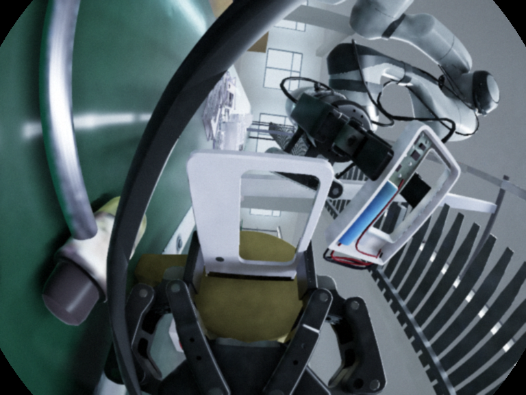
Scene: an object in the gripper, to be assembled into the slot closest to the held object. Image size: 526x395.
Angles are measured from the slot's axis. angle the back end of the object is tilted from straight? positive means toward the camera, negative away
+7°
